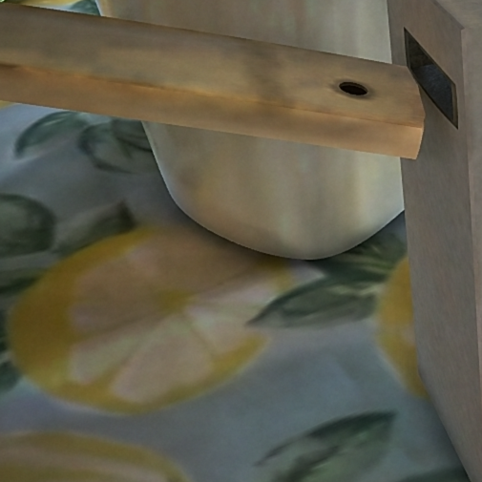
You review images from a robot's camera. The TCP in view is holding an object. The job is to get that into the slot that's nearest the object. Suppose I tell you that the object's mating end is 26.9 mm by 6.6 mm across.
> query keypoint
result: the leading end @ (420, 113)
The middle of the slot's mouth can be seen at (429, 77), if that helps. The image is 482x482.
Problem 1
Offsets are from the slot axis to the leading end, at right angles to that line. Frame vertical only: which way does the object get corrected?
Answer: Toward the top
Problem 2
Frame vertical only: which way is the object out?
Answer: Toward the bottom
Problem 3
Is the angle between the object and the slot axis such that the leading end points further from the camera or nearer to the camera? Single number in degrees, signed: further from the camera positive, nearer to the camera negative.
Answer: -1
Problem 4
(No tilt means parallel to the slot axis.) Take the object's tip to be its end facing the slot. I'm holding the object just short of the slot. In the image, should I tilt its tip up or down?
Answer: Up
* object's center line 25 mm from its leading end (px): (280, 91)
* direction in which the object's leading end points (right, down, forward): [0.96, 0.14, 0.23]
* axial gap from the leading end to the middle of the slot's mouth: 2.8 mm
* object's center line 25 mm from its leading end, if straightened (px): (282, 137)
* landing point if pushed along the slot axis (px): (435, 110)
